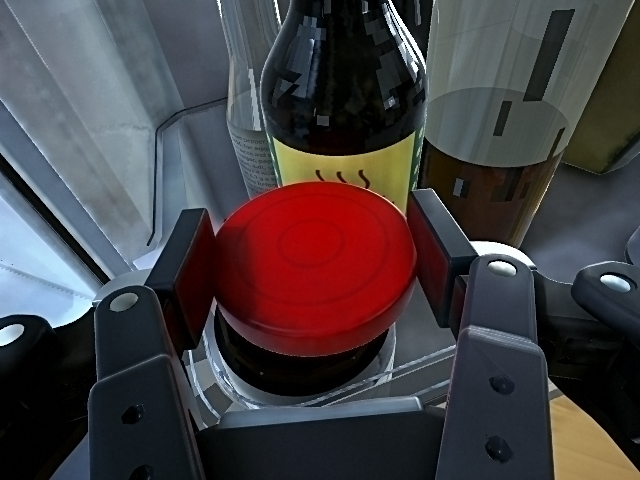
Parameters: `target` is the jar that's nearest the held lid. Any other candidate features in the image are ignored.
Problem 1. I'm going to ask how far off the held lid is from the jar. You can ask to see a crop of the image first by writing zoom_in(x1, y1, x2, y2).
zoom_in(150, 90, 500, 440)
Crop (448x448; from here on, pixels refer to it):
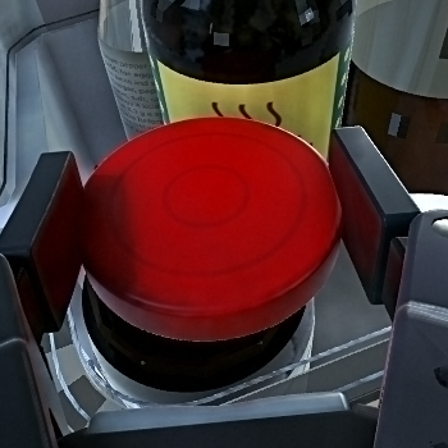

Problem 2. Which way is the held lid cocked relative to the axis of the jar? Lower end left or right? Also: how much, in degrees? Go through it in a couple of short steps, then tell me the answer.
Lower end at (210, 225)
10 mm back along its center line: (206, 197)
If it were straight, that would be at (206, 199)
The difference has a component of 0.5 px right
At about 4.22 px/mm, that's 0.5 / 4.22 = 0.1 mm
Its top leans asin(0.1 / 10) = 1° that way, so its lower end points left
Final answer: left, 1 degree

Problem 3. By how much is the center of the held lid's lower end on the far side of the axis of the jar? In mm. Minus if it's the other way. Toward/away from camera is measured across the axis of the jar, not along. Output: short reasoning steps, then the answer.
Lower end at (210, 225), jar at (190, 262)
Gap along the axis ≈ 13.5 mm
Pushed straight on, it lands at (214, 254)
Its miss has a component of 3.2 px farther from the camera
Scale that way ≈ 3.1 px/mm
Offset = 3.2 / 3.1 = 1.0 mm
Final answer: 1.0

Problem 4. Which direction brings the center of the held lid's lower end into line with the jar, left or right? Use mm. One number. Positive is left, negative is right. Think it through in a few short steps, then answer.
Lower end at (210, 225), jar at (190, 262)
Gap along the axis ≈ 13.5 mm
Pushed straight on, it lands at (214, 254)
Its miss has a component of 25.0 px right
Scale that way ≈ 3.69 px/mm
Offset = 25.0 / 3.69 = 6.8 mm
Final answer: 6.8

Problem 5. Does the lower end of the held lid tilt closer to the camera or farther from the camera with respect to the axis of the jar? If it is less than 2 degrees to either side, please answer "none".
closer

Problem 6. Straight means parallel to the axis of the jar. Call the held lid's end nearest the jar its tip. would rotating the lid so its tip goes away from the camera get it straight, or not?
yes
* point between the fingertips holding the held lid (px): (205, 164)
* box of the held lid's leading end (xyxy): [83, 143, 340, 342]
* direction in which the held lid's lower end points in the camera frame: [0.08, 0.70, 0.71]
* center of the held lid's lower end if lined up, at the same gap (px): (184, 233)
